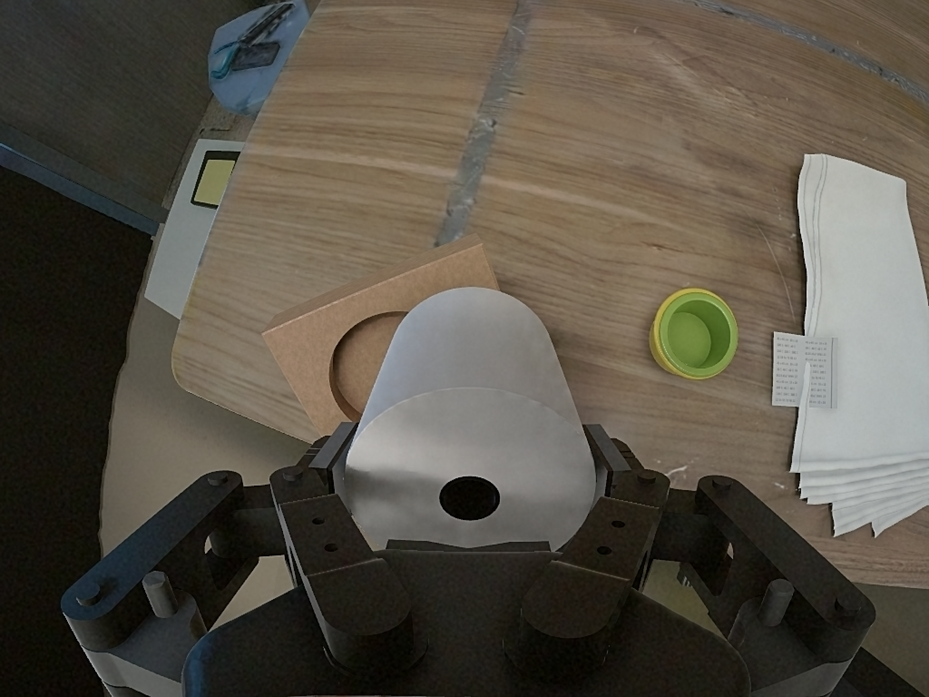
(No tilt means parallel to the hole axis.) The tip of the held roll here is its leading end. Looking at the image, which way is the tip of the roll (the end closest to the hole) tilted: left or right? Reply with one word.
right
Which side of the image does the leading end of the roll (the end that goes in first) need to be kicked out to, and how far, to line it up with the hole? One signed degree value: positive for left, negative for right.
7°
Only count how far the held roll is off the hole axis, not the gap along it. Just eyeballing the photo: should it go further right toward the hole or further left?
It should go further left.
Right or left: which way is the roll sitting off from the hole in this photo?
right
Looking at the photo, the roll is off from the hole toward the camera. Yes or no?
Yes
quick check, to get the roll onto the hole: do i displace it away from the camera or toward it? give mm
away from the camera, 18 mm
